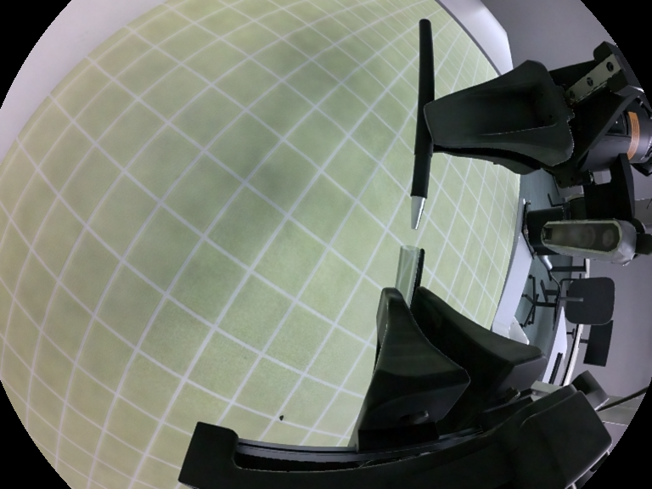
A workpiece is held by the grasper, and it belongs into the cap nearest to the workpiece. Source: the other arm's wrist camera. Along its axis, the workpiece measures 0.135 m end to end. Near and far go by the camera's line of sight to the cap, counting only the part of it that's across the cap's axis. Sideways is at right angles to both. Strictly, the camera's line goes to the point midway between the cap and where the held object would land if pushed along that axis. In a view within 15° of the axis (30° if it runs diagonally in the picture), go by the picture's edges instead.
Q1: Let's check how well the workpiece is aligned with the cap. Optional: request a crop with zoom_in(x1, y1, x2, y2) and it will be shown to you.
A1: zoom_in(350, 170, 460, 280)
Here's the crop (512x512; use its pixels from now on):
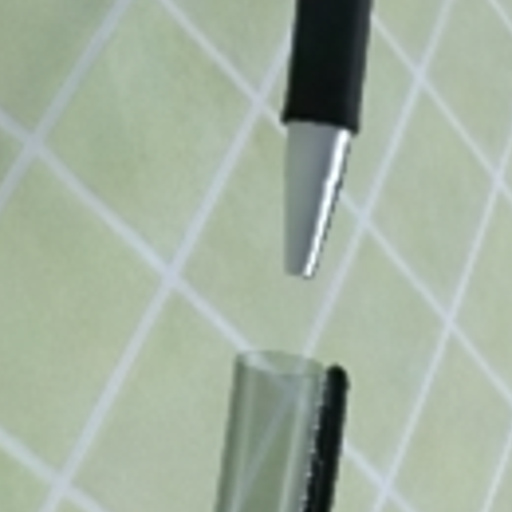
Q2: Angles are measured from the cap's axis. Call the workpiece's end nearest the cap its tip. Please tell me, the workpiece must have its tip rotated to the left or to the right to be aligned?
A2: To the right.
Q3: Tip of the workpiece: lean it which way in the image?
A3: Right
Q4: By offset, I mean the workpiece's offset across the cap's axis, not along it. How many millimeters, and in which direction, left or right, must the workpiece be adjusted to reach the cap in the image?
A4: 0.7 mm, left
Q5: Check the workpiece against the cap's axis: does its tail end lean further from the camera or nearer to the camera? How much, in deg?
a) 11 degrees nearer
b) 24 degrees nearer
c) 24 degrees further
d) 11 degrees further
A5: d
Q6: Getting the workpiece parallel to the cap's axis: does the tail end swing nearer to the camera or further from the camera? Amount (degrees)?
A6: nearer, 11 degrees
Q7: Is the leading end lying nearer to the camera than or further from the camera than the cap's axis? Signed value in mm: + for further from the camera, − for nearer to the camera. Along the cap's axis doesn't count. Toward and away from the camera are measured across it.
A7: 1.5
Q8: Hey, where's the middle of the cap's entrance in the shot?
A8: [280, 362]
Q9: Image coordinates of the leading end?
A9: [298, 276]
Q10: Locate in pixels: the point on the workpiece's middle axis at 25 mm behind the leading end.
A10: [330, 40]
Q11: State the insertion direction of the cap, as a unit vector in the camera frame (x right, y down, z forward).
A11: [-0.05, 0.97, 0.25]
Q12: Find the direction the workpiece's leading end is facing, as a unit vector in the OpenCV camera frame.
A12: [-0.15, 0.98, 0.10]
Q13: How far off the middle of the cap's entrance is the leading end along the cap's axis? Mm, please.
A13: 8.9 mm
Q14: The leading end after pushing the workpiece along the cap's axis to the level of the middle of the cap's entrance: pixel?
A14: [287, 360]
